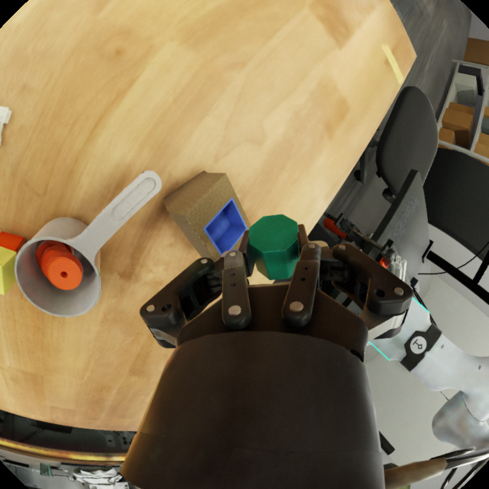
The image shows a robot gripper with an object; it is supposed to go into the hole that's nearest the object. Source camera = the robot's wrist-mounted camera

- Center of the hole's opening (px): (227, 228)
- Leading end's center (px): (260, 237)
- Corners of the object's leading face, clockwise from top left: (247, 228), (264, 214), (270, 244), (256, 257)
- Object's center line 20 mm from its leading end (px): (277, 248)
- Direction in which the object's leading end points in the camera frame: [-0.64, -0.47, 0.61]
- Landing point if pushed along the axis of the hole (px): (228, 228)
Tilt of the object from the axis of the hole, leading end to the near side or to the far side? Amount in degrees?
2° to the far side
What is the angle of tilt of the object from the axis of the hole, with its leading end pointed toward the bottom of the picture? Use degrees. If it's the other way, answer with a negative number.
-15
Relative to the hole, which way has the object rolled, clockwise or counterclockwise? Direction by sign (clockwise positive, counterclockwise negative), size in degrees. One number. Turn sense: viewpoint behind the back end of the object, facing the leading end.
3
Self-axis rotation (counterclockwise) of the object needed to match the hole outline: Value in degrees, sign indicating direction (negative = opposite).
3
